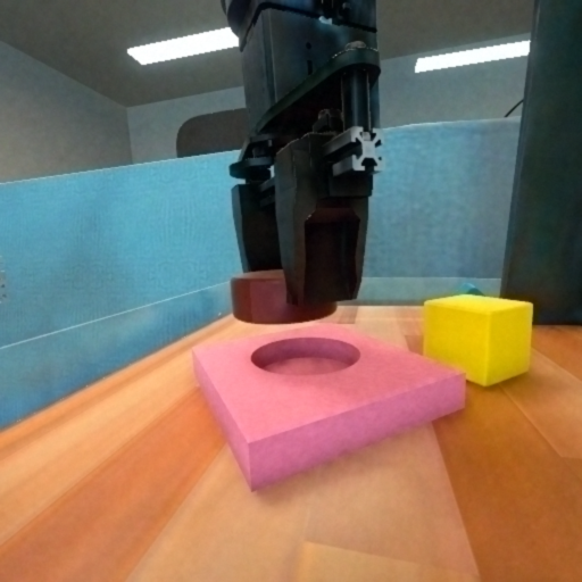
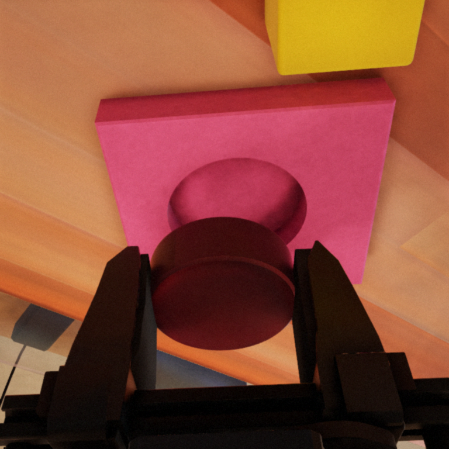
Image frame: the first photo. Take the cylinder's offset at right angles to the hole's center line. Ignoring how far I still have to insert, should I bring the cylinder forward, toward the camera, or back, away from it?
I should bring it forward.
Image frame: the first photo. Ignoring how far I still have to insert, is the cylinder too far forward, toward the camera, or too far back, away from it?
It's too far back.
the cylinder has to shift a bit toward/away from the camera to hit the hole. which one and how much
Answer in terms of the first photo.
toward, 3 mm
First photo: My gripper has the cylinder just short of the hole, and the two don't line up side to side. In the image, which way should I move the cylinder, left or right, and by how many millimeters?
Right, 7 mm
